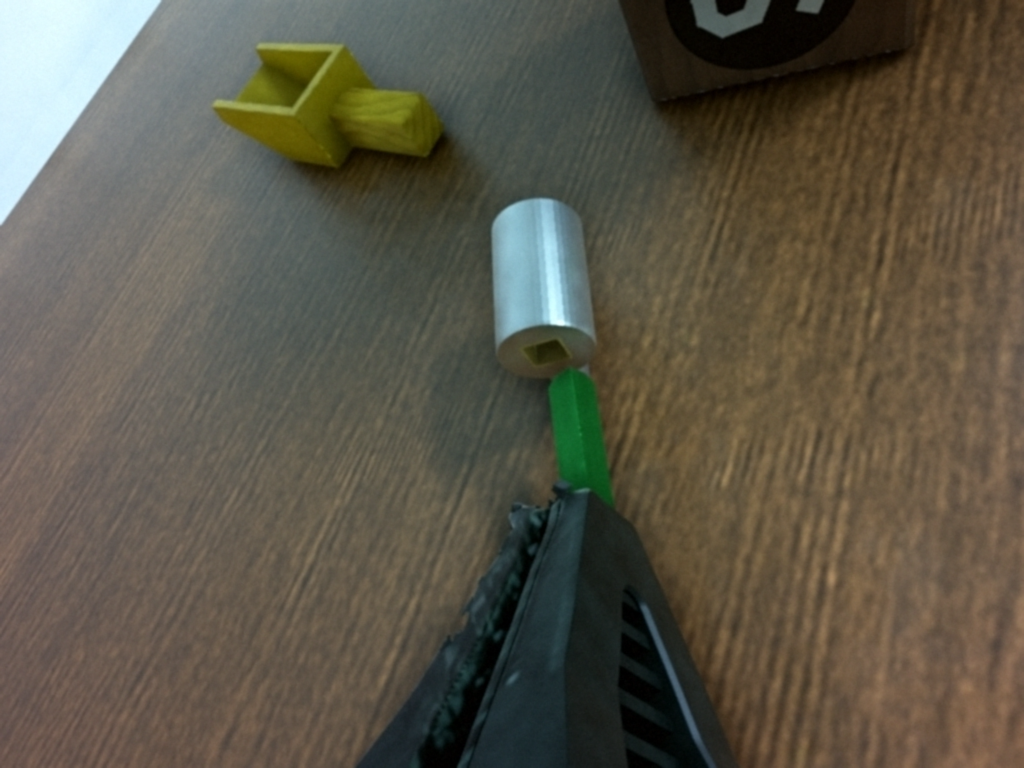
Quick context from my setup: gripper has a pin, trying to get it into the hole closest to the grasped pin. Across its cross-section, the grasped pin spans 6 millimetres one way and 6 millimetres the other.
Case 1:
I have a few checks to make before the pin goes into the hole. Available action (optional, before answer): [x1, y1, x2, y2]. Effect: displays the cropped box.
[420, 270, 680, 530]
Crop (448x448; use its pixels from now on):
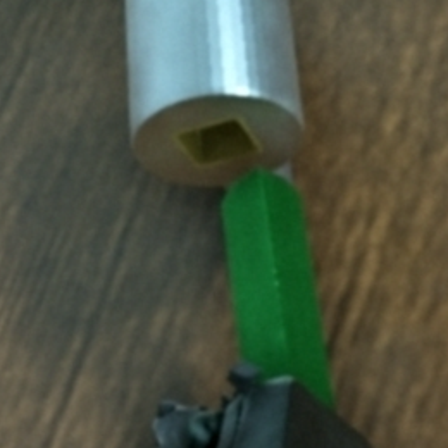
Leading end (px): (257, 179)
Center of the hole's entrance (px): (217, 142)
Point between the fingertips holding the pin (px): (266, 425)
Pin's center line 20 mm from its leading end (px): (283, 359)
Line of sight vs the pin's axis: 60°
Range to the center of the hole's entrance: 12.8 cm
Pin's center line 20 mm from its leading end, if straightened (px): (275, 359)
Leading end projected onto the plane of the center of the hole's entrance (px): (253, 138)

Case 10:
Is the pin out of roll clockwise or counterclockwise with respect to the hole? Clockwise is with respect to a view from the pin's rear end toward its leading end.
Counterclockwise

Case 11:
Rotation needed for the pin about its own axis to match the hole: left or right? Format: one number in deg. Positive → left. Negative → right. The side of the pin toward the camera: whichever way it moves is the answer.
-27

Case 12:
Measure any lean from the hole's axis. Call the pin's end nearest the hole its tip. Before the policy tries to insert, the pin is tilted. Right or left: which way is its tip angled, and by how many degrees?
Left, 2 degrees

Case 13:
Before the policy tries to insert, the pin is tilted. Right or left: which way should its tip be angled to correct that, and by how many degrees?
Right, 2 degrees

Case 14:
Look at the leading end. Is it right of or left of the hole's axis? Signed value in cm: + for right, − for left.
0.4

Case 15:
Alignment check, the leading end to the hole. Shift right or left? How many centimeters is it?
Left, 0.4 cm

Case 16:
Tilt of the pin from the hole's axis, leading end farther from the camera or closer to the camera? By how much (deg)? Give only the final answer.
Closer, 1°
